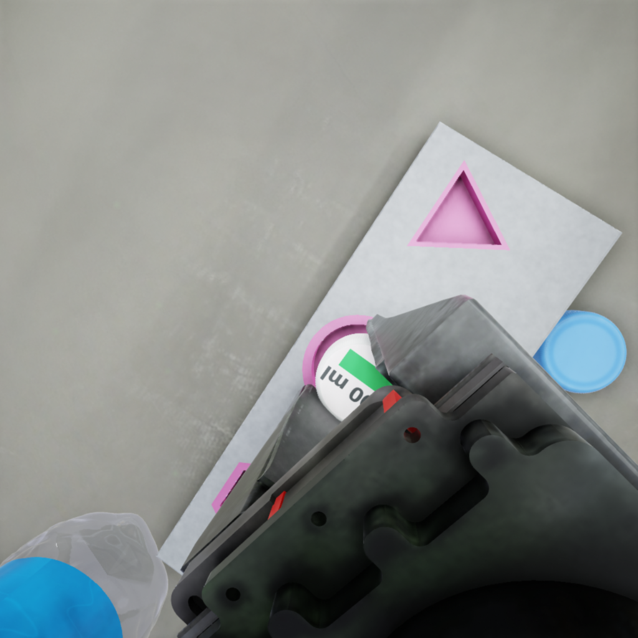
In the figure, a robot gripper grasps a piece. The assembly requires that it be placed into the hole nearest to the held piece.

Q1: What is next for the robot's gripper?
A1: Swing the piece's tail end 3 degrees toward the top of the picture, pivoting on its leading end. Shift the piece 2.0 mm to the left. Then push it straight in.

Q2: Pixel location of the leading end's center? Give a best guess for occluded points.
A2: (361, 376)

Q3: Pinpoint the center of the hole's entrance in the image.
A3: (357, 370)

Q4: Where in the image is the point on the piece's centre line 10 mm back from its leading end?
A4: (360, 382)

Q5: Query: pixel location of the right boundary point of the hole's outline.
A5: (404, 371)

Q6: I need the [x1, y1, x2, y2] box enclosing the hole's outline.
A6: [311, 324, 404, 416]

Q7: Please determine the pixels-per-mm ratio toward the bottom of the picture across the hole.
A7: 2.5

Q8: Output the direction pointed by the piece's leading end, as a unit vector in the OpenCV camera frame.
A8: [0.15, -0.10, 0.98]

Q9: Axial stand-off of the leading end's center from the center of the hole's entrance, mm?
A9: Hard to tell when looking along the axis: about 0 to 17 mm. A look from the side would settle it.

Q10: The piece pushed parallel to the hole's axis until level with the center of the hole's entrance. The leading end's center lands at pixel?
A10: (362, 371)
